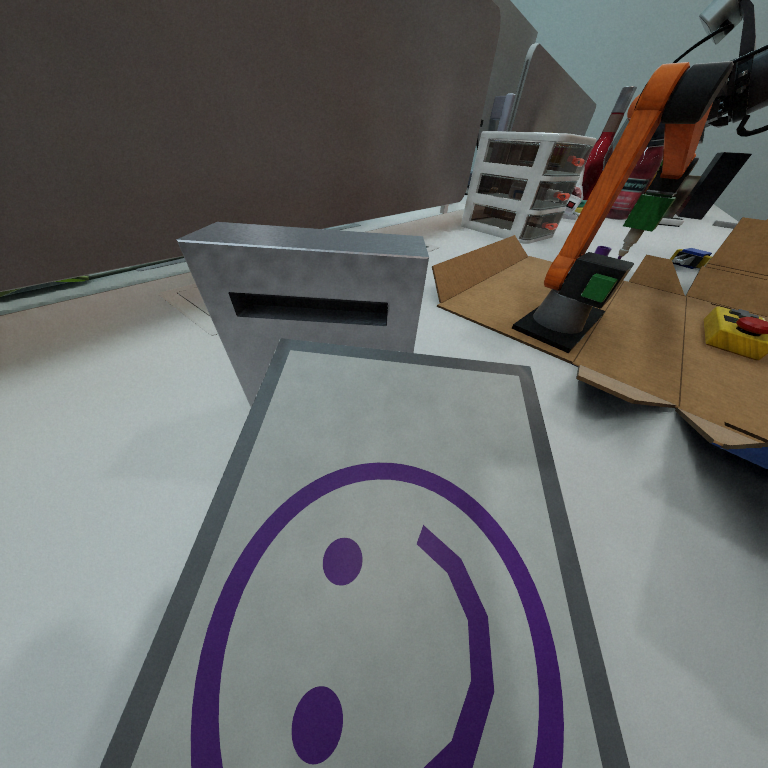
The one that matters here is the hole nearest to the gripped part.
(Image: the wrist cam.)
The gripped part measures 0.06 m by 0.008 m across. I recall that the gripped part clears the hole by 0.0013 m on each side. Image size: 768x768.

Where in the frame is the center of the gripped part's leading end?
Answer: (403, 361)

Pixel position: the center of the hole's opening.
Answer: (310, 309)

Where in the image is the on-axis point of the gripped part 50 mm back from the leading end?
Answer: (381, 630)

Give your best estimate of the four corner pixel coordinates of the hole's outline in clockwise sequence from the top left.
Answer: (227, 291), (388, 302), (386, 326), (236, 316)

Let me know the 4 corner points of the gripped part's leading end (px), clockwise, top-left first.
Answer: (280, 337), (531, 365), (514, 383), (288, 357)

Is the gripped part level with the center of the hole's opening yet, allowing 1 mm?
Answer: no

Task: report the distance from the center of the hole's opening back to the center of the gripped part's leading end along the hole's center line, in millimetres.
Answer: 44.6 mm

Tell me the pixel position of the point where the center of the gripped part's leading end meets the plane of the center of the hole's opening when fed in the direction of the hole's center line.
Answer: (400, 288)

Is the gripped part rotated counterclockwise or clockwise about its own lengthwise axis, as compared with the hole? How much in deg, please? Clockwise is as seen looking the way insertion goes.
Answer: clockwise, 1 degree

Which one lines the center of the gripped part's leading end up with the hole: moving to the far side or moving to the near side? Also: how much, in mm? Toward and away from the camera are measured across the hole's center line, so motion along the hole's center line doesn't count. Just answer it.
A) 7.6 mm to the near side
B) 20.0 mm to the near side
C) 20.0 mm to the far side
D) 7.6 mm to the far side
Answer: C

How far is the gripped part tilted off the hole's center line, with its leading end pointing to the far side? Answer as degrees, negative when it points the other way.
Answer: -15

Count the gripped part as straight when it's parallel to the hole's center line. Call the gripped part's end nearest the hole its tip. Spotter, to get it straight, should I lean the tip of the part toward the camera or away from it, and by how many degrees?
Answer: Away from the camera, 15°

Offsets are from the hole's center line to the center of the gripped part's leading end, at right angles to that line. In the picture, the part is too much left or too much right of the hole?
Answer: Too much right

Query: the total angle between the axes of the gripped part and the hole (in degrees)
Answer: 15 degrees
